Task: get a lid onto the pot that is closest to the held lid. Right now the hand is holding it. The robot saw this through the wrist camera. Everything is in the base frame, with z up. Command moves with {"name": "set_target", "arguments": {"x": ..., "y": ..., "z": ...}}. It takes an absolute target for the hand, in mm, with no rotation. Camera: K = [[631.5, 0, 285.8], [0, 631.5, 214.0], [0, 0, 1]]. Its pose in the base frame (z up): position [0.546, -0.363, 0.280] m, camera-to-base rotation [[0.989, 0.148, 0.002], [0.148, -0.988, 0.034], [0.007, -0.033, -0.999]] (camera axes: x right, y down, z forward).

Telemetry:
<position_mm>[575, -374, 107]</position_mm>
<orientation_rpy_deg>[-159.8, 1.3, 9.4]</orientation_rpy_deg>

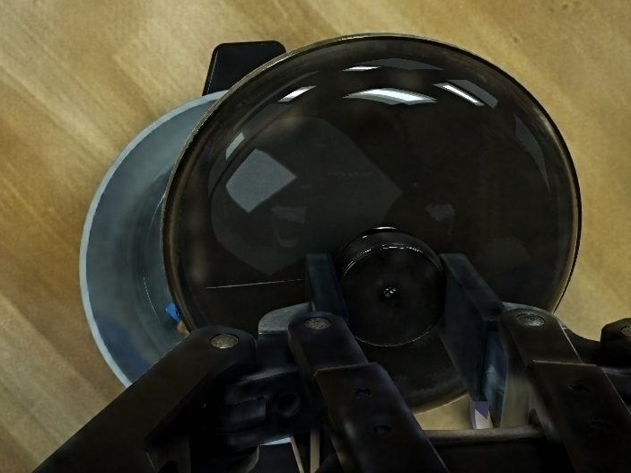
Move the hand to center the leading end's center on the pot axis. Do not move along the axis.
{"name": "set_target", "arguments": {"x": 542, "y": -386, "z": 107}}

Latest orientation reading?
[-159.8, 1.3, 9.4]

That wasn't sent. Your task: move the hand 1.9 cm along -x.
{"name": "set_target", "arguments": {"x": 556, "y": -374, "z": 107}}
